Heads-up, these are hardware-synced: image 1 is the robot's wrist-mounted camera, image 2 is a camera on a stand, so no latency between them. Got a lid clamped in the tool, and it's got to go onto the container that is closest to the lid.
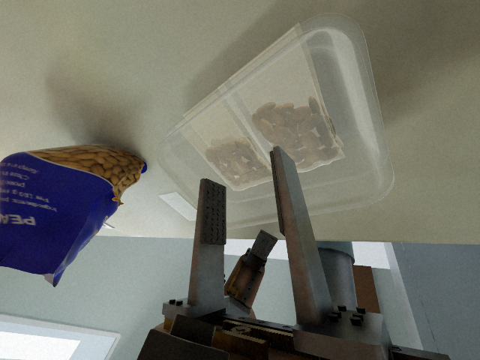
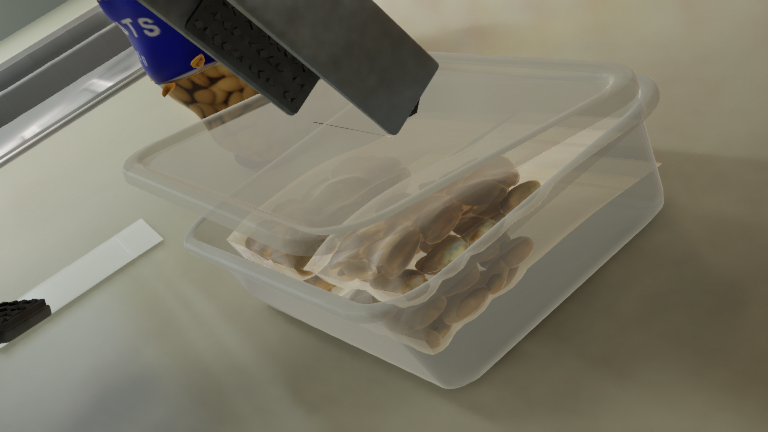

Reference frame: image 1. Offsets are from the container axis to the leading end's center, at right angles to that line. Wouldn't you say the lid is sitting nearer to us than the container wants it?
No

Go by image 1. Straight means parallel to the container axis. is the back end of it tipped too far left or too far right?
left

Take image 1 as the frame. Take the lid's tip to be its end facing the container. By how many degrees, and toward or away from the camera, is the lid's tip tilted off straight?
10.1 degrees, away from the camera.

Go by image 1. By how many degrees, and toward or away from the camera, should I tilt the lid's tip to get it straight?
10.1 degrees, toward the camera.
